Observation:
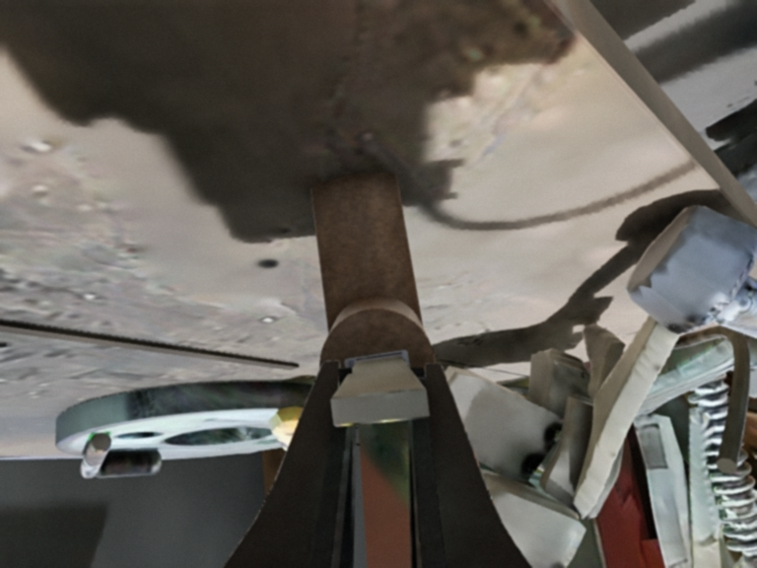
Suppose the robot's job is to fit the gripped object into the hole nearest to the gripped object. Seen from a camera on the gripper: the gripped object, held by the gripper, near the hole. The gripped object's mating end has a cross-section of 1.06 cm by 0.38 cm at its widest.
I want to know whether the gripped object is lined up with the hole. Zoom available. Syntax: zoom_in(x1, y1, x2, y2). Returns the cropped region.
zoom_in(340, 330, 450, 440)
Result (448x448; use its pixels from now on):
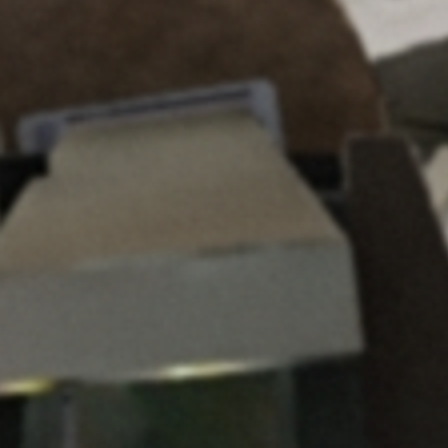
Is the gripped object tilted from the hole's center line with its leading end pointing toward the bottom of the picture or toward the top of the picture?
Down
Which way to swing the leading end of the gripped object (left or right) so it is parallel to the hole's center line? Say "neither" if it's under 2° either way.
neither
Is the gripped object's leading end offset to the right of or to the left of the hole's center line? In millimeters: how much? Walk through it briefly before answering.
Leading end at (160, 156), hole at (151, 150)
Gap along the axis ≈ 3.0 mm
Pushed straight in, it lands at (160, 144)
Its miss has a component of 8.8 px right
Scale that way ≈ 19.91 px/mm
Offset = 8.8 / 19.91 = 0.4 mm
Answer: 0.4 mm right
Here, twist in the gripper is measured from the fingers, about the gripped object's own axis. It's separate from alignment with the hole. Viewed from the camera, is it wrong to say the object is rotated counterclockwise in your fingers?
No
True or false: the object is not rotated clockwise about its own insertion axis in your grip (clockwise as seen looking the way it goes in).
True
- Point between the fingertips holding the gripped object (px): (167, 210)
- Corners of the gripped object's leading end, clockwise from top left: (60, 129), (251, 104), (261, 182), (70, 207)
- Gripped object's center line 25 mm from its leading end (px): (159, 215)
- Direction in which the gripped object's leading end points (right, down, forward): [0.00, 0.03, 1.00]
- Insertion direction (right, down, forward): [0.00, -0.07, 1.00]
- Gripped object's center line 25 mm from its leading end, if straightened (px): (162, 278)
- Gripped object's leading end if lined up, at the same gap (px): (151, 162)
